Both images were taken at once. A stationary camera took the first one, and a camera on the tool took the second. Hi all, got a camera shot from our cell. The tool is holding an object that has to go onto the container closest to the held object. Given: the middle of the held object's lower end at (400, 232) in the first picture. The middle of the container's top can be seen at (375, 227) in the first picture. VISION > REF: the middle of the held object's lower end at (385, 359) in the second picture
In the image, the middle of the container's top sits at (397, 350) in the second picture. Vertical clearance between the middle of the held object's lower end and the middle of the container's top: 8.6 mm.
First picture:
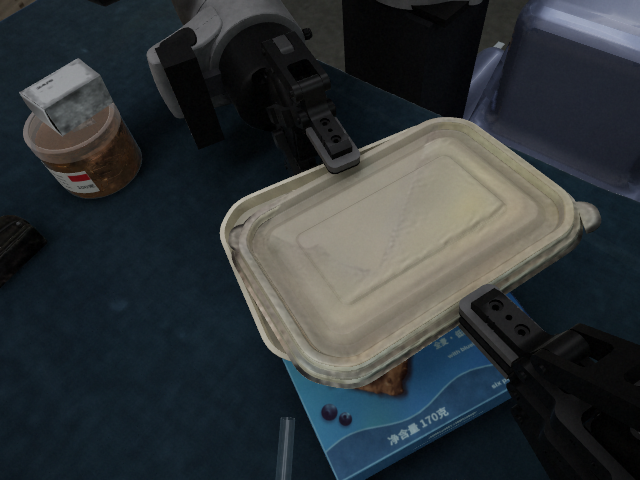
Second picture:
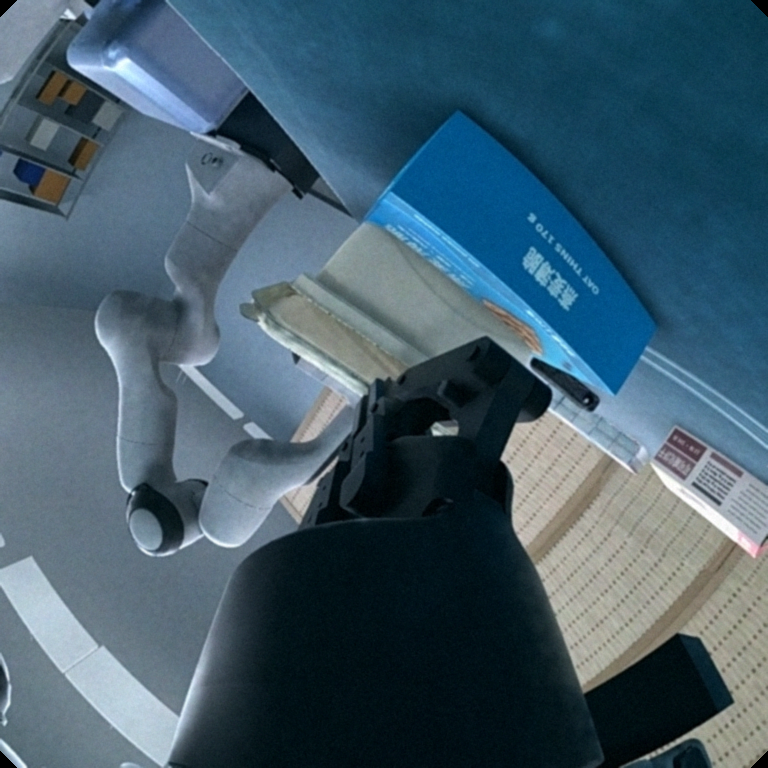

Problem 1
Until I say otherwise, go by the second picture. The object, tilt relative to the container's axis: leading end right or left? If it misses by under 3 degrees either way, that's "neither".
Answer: neither
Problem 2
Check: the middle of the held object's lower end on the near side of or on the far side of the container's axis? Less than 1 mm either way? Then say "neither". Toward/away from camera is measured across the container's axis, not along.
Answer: near side
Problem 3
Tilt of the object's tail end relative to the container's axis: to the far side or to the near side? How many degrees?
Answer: 5.6 degrees to the far side
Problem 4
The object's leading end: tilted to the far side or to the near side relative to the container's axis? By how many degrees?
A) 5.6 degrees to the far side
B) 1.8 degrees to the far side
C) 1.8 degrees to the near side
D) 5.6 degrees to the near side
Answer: D
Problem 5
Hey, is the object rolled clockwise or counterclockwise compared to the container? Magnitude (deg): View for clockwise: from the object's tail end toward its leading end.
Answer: 6.1 degrees counterclockwise
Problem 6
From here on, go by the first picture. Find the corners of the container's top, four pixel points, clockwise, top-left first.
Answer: (207, 211), (444, 112), (564, 245), (280, 384)
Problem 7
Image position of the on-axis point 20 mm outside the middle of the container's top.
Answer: (375, 208)
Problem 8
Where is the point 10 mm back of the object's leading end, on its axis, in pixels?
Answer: (400, 221)
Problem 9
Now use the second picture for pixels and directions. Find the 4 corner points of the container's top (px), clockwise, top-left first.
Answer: (283, 284), (297, 277), (456, 386), (520, 444)
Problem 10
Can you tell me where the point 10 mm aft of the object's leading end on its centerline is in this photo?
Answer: (377, 370)
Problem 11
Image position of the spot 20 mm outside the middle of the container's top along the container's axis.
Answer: (381, 372)
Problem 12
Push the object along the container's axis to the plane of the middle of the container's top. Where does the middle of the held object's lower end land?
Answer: (392, 349)
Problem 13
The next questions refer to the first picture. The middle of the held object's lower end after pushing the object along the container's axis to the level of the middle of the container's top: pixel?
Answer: (399, 240)
